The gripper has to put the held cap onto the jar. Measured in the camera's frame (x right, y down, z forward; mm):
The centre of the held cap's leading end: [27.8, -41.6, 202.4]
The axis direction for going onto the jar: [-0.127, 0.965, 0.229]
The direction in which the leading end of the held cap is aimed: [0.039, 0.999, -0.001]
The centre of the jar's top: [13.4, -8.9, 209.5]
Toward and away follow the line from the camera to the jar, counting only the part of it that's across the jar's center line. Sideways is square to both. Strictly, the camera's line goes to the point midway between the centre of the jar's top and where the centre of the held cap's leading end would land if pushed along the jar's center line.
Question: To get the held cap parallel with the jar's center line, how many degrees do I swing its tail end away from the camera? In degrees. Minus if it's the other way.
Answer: -12

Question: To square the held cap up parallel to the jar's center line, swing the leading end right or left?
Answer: Left

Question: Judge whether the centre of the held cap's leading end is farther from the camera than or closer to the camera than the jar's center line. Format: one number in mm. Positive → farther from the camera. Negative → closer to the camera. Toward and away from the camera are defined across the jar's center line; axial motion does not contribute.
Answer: 1.8

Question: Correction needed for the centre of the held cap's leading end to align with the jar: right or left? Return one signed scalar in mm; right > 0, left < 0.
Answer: -9.8
